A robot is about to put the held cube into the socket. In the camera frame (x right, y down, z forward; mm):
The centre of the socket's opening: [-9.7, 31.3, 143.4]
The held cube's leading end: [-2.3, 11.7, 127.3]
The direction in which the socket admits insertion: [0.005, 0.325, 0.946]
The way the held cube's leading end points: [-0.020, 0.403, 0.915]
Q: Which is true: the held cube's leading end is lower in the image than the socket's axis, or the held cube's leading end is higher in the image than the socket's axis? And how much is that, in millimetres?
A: higher, 13.3 mm
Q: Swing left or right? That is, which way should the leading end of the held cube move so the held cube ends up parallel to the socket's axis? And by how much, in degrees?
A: right, 1°
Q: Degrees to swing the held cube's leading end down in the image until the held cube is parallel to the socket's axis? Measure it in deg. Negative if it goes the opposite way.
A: -5
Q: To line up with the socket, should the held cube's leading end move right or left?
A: left
